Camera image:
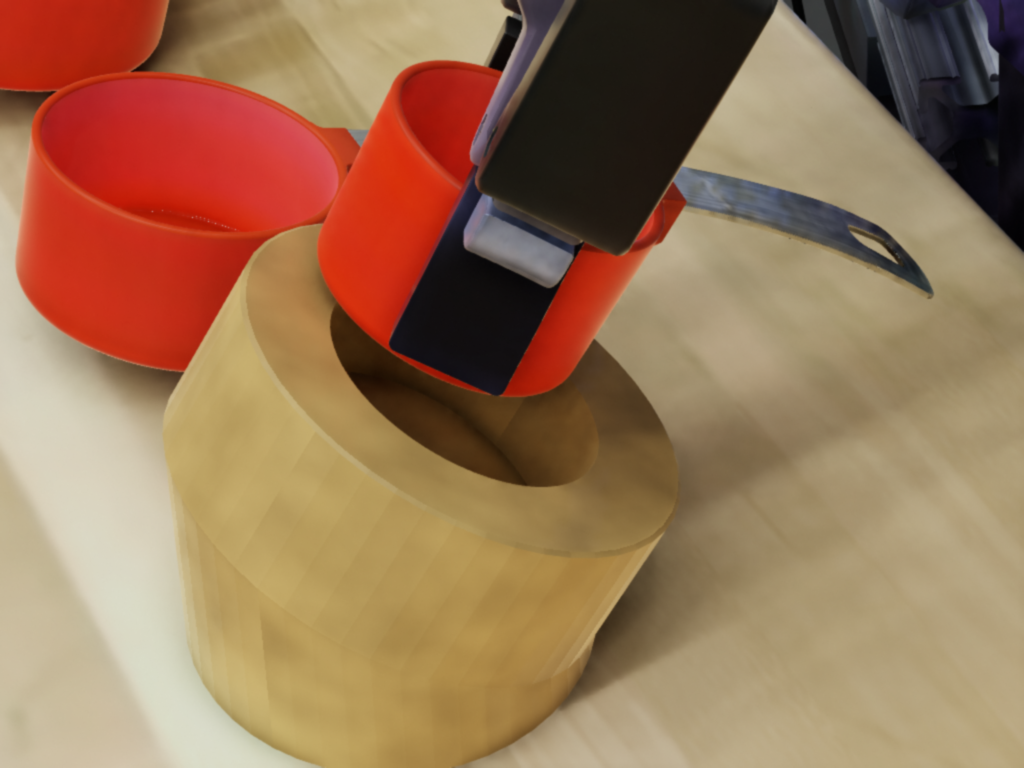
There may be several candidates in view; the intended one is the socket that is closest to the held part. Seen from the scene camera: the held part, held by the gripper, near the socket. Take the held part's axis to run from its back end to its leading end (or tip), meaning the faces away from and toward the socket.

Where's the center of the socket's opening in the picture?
[465, 382]

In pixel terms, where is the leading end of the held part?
[440, 310]

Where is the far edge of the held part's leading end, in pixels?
[474, 257]

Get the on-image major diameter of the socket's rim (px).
303 px

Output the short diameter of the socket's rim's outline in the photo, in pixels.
147 px

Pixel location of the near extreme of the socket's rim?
[426, 448]

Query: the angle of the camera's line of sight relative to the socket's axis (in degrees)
61°

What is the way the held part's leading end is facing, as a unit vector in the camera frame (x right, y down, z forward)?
[-0.45, 0.76, 0.47]

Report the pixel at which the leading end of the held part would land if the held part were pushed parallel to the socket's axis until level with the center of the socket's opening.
[434, 320]

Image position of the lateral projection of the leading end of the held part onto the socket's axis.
[471, 372]

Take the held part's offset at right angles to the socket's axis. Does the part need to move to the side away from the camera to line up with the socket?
No

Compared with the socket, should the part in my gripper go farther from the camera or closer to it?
It should go closer to the camera.

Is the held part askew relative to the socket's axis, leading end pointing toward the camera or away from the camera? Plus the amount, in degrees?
Toward, 1°

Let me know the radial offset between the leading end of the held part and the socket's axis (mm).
17 mm
